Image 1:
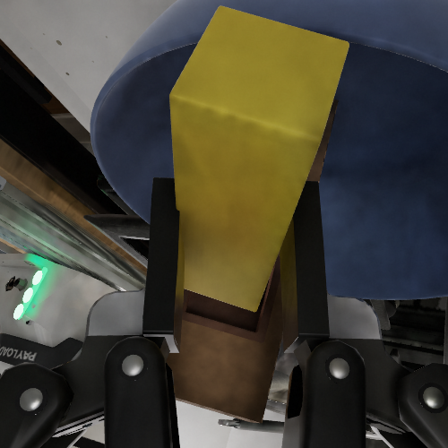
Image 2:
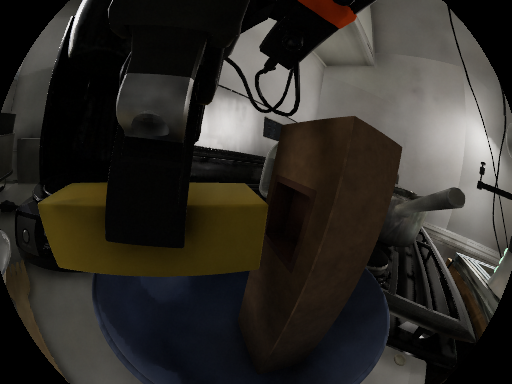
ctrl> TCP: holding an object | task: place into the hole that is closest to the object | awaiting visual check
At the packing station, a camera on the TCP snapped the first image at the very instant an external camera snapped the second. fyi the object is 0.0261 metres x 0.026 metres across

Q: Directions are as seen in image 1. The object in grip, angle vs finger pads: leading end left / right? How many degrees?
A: 2 deg left
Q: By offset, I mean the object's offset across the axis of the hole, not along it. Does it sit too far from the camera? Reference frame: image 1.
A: Yes.
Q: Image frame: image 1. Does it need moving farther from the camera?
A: No.
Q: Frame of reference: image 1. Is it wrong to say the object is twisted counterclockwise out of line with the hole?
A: Yes
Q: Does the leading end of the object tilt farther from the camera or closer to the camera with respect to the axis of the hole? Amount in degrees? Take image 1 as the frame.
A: 7 deg closer
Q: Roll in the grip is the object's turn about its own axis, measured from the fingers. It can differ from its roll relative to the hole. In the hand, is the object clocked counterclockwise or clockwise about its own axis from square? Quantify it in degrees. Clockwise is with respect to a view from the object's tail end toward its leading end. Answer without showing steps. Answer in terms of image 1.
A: 18 deg clockwise
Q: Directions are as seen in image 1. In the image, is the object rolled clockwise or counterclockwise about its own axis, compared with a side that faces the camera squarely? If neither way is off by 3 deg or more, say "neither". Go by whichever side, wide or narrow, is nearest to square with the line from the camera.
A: Clockwise
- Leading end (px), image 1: (230, 266)
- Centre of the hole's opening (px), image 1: (230, 286)
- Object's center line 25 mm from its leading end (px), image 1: (236, 228)
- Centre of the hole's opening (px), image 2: (283, 219)
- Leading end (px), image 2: (251, 223)
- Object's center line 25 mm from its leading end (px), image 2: (187, 225)
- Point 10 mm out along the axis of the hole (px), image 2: (262, 217)
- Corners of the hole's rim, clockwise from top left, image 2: (277, 181), (310, 197), (290, 264), (265, 233)
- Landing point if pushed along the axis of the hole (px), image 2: (284, 225)
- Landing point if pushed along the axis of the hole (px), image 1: (227, 279)
